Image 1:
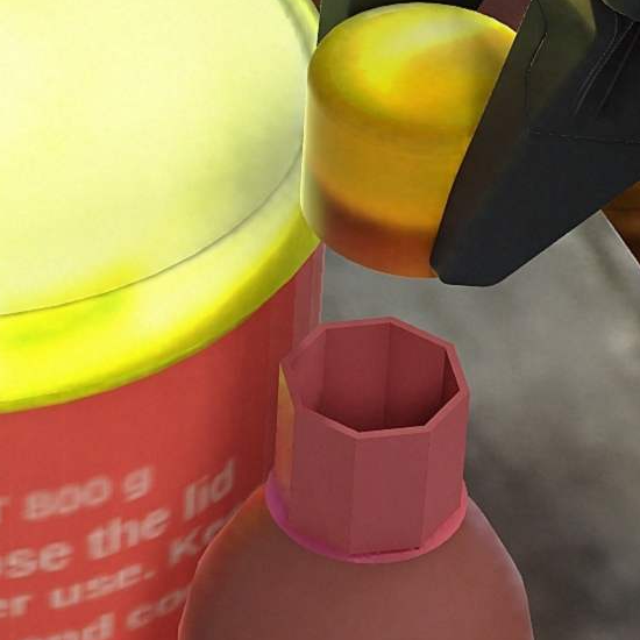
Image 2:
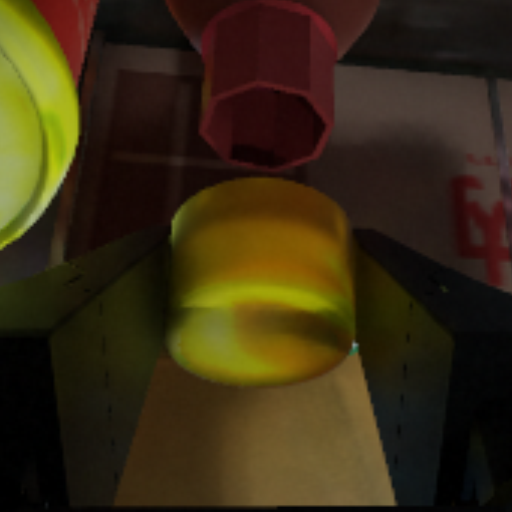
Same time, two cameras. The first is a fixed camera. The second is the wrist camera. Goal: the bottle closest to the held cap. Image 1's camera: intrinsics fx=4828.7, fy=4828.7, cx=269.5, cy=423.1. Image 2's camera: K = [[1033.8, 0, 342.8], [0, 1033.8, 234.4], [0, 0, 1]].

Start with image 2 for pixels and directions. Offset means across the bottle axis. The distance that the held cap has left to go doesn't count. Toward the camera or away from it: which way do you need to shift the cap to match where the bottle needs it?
Away
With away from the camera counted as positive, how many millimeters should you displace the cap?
5.0 mm
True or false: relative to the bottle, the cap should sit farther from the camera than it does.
True
